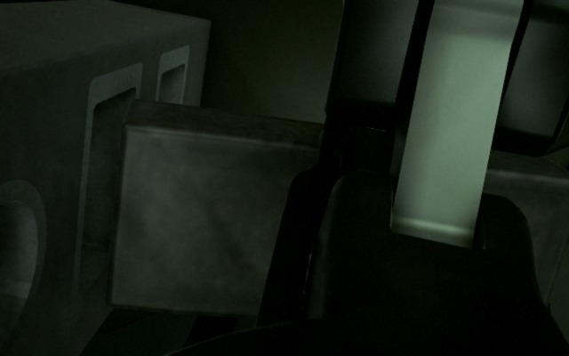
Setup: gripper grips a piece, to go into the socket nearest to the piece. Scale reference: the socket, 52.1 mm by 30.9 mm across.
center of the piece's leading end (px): [117, 198]
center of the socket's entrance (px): [107, 189]
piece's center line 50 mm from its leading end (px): [300, 218]
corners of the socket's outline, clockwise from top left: [93, 105], [136, 85], [118, 253], [76, 302]
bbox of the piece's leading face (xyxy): [102, 96, 131, 309]
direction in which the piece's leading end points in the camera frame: [-0.98, -0.11, -0.18]
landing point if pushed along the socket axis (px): [105, 196]
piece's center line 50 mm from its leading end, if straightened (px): [301, 236]

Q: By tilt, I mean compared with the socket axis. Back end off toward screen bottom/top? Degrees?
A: Toward screen top, 6°

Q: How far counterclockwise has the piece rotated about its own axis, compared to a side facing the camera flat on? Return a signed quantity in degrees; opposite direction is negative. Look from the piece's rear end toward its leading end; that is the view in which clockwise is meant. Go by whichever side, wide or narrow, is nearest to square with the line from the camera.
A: 21

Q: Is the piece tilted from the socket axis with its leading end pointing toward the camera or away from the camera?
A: toward

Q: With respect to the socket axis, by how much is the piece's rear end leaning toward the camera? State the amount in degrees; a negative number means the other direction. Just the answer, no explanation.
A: -12
